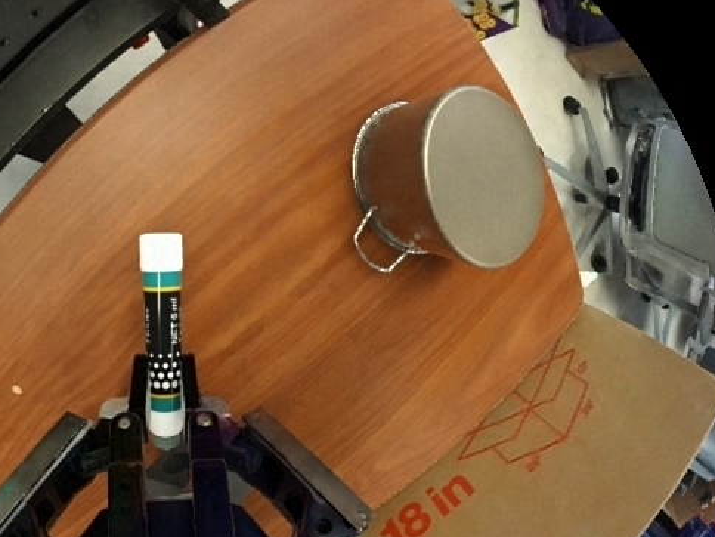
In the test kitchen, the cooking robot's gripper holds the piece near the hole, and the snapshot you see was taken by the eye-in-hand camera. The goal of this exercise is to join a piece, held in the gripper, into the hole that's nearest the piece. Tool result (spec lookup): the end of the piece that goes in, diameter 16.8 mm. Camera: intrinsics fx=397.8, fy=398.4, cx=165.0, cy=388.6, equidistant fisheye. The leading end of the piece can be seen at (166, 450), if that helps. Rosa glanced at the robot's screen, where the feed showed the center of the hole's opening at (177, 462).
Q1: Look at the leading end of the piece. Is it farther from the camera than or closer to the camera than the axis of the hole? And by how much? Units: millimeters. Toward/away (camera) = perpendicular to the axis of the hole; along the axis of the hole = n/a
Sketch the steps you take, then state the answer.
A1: Leading end at (166, 450), hole at (177, 462)
Gap along the axis ≈ 17.9 mm
Pushed straight in, it lands at (178, 476)
Its miss has a component of 12.7 px closer to the camera
Scale that way ≈ 1.06 px/mm
Offset = 12.7 / 1.06 = 12.0 mm
Final answer: closer, 12.0 mm
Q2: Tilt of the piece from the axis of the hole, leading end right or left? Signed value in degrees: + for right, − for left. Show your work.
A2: Leading end at (166, 450)
50 mm back along its center line: (163, 353)
If it were straight, that would be at (126, 363)
The difference has a component of 38.7 px right
At about 2.21 px/mm, that's 38.7 / 2.21 = 17.5 mm
Its tail end leans asin(17.5 / 50) = 20° that way, so its leading end points left
Final answer: -20
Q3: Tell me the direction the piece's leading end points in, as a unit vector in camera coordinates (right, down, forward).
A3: [0.03, 0.94, 0.35]
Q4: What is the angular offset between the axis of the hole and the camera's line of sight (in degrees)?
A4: 56°
